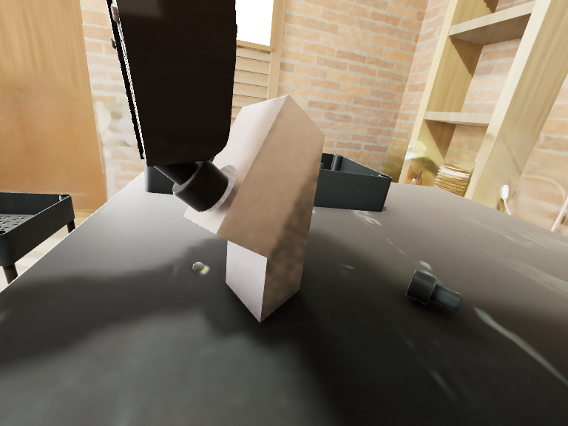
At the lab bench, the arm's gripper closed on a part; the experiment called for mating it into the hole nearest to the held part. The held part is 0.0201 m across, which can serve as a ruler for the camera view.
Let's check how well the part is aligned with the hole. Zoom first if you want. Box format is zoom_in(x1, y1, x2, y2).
zoom_in(140, 150, 260, 270)
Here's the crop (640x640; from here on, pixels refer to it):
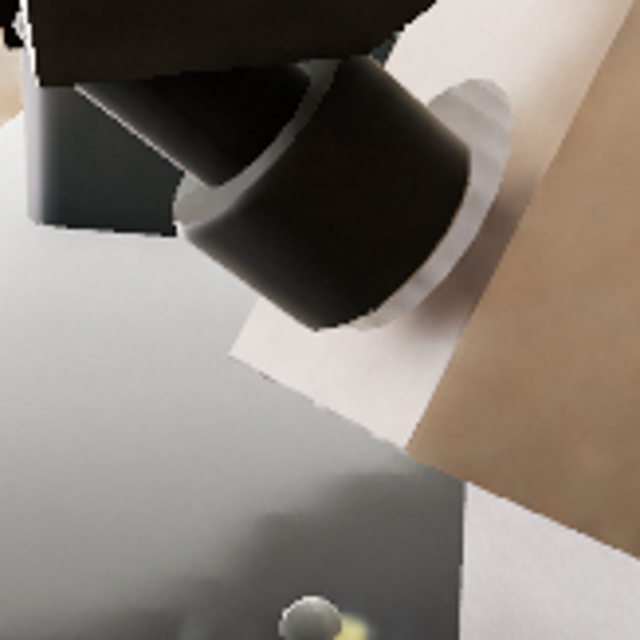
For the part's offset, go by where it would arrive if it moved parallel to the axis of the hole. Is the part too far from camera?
No
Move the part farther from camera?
Yes
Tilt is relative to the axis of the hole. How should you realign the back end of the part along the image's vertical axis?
Tilt it down
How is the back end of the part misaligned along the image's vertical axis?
Tilted up
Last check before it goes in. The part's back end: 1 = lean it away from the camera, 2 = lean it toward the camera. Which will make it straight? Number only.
2
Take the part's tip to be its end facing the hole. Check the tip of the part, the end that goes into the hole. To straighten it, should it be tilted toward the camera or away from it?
Away from it
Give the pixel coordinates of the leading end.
(390, 237)
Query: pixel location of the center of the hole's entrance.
(417, 201)
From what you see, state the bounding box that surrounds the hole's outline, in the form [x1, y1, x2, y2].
[330, 78, 511, 331]
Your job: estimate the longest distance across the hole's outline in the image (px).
284
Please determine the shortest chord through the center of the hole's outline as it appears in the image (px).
124
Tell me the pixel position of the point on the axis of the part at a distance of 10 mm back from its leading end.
(296, 161)
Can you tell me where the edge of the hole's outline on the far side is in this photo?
(366, 173)
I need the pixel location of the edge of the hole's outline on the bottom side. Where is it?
(343, 324)
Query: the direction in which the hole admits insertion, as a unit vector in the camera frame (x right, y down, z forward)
[0.64, 0.42, 0.64]
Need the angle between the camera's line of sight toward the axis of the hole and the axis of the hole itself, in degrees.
65
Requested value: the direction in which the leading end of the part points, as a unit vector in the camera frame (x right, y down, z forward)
[0.59, 0.56, 0.58]
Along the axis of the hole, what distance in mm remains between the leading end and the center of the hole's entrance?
4.2 mm
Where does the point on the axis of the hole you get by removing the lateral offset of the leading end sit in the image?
(378, 178)
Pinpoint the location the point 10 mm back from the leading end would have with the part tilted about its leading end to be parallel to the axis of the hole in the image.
(286, 178)
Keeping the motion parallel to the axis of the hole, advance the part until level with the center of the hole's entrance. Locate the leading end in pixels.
(431, 260)
